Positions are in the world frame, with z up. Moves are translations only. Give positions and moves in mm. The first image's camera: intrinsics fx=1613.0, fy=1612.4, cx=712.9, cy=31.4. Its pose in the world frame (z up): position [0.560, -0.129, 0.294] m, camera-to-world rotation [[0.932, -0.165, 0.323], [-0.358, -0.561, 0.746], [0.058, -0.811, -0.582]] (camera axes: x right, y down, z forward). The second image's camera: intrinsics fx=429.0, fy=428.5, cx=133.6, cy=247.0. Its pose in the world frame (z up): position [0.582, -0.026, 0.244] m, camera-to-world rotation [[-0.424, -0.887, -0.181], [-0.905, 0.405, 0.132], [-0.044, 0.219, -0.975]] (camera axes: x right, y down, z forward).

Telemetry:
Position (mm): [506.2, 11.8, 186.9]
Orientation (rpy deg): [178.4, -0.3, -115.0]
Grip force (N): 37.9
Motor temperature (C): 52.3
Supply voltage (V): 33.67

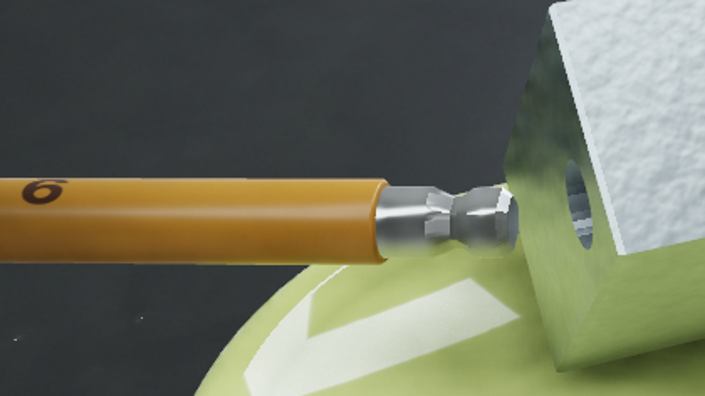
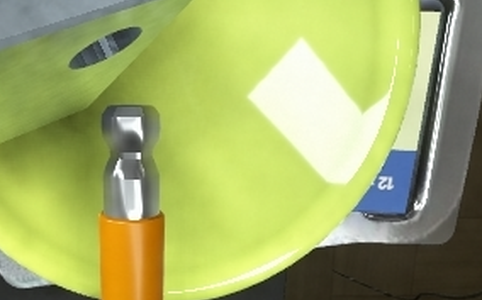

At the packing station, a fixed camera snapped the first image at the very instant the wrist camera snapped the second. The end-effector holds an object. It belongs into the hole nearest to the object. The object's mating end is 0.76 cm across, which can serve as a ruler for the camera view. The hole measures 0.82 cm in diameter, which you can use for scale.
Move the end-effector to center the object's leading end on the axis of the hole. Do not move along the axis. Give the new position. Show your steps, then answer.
Now at [506.2, 11.8, 186.9]
Move by [0.0, 0.0, 0.5]
x: 506.2 + 0.0 = 506.2
y: 11.8 + 0.0 = 11.8
z: 186.9 + 0.5 = 187.4
=> [506.2, 11.8, 187.4]

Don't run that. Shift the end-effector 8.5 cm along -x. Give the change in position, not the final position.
[-85.0, 0.0, 0.0]
